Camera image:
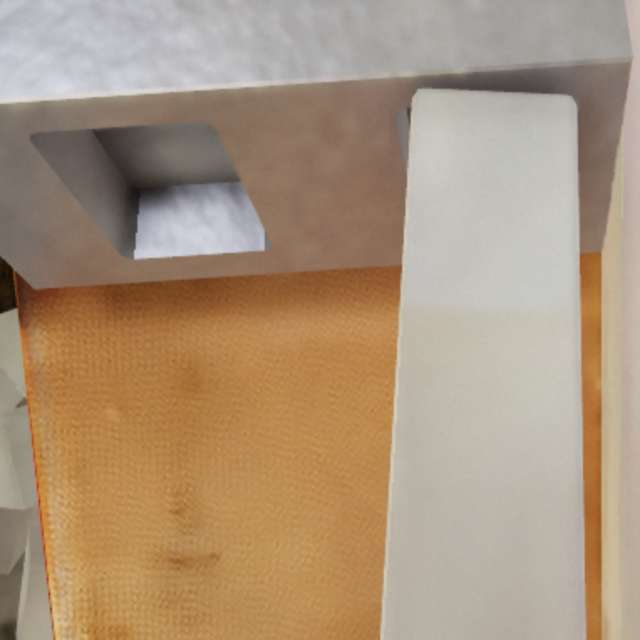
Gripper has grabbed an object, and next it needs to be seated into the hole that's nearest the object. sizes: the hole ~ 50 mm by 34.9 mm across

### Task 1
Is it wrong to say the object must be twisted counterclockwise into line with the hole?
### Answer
No
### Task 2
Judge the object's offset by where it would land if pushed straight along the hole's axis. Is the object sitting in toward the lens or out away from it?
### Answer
in
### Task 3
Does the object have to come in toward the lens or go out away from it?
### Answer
out
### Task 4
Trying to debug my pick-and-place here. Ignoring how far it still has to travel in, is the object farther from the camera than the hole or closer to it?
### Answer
Closer
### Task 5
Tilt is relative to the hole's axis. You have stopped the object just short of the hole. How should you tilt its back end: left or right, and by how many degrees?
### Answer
Right, 4°
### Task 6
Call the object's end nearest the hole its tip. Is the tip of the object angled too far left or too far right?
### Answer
Too far right
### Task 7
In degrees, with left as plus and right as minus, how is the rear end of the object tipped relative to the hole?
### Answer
+4°
